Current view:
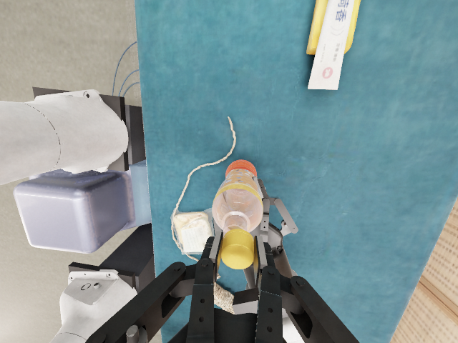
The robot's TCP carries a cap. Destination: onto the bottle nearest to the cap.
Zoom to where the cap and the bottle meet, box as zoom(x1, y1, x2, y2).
zoom(190, 170, 290, 270)
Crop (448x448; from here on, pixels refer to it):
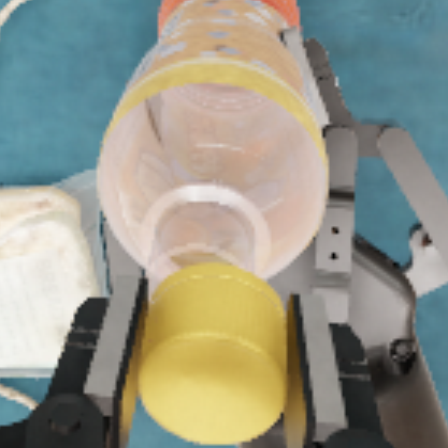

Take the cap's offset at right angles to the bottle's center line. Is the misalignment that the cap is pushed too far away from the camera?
Yes

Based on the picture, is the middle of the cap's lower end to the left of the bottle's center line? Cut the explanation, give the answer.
No

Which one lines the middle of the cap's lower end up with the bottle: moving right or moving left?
Left

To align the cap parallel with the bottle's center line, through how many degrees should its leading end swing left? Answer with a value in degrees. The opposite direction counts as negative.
0

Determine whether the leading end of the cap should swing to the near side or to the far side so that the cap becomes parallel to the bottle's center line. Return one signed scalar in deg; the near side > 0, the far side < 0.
-5
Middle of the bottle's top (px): (198, 293)
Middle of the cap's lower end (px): (216, 319)
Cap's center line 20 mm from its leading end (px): (211, 393)
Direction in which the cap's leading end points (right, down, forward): [0.10, -0.36, 0.93]
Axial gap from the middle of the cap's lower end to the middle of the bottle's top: 2.9 mm
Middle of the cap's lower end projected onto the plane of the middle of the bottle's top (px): (216, 310)
